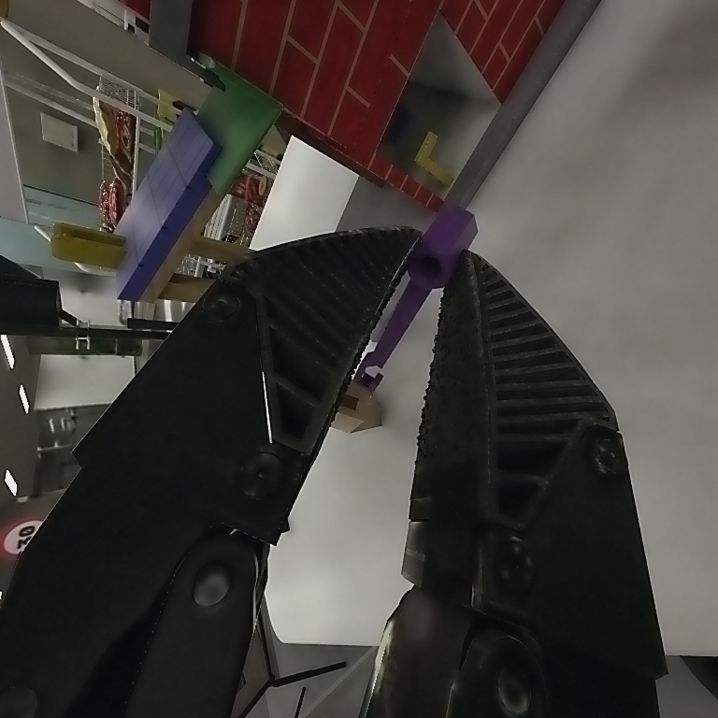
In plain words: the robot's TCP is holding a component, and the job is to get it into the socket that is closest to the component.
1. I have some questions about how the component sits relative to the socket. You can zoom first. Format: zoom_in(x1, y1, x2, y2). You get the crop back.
zoom_in(300, 330, 410, 440)
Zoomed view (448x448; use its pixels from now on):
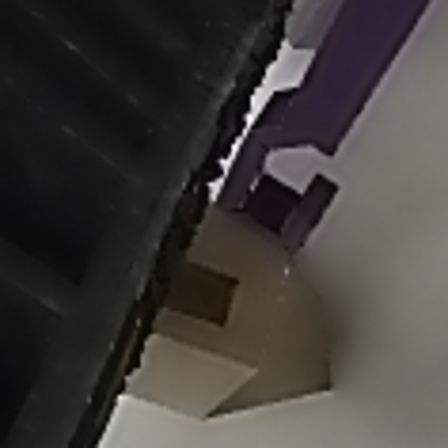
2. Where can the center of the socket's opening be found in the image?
[189, 288]
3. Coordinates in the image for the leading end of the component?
[265, 212]
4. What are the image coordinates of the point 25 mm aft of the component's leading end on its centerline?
[307, 139]
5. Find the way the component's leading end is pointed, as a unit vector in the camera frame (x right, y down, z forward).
[-0.20, 0.46, 0.86]
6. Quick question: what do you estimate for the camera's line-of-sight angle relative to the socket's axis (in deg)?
18
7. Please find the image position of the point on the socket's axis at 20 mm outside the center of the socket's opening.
[211, 255]
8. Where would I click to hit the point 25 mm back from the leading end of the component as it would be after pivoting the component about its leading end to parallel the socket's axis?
[310, 152]
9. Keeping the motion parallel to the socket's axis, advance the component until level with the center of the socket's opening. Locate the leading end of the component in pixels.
[219, 275]
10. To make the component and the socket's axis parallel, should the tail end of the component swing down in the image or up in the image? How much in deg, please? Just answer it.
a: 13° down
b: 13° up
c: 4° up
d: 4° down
d
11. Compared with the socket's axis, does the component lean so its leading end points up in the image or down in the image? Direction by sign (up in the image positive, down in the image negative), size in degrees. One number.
-4
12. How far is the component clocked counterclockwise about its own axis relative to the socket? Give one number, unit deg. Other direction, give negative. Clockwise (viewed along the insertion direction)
-15
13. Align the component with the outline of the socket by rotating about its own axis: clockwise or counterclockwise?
Counterclockwise
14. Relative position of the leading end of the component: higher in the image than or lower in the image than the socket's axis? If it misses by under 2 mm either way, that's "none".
Higher
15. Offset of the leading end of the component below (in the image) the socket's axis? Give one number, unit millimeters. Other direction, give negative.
-2.7
